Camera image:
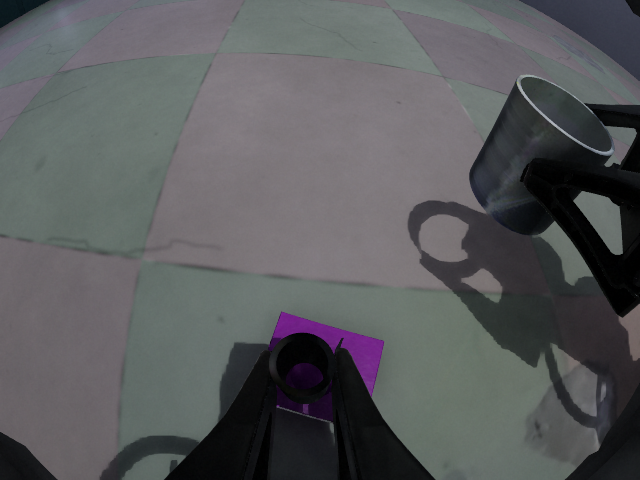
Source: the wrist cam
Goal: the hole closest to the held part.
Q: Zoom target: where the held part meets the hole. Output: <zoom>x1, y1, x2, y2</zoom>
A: <zoom>250, 340, 370, 460</zoom>
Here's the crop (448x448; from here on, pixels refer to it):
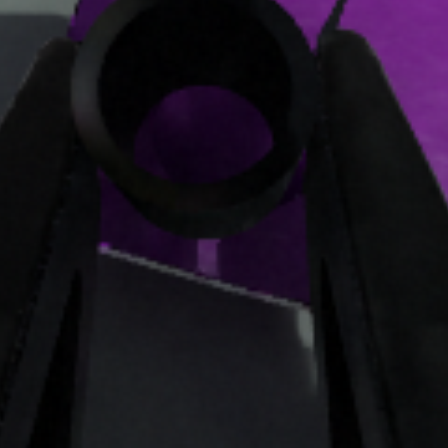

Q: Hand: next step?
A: Tilt the held part's top 2.9° right, pivoting on its leading end. Shift the held part 5.1 mm right and 6.1 mm up in the image. Then push it straight in.

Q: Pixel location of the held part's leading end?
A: [204, 152]

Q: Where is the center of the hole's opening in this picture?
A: [244, 120]

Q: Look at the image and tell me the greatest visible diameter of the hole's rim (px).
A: 190

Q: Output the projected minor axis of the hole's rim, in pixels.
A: 181

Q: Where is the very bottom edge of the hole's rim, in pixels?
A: [243, 213]

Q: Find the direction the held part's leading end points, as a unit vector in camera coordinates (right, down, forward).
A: [-0.03, 0.54, 0.84]

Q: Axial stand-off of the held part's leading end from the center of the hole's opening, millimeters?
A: Unclear from nearly end-on: roughly 6 to 22 mm. A look from the side would settle it.

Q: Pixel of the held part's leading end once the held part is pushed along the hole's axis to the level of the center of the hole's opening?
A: [199, 170]
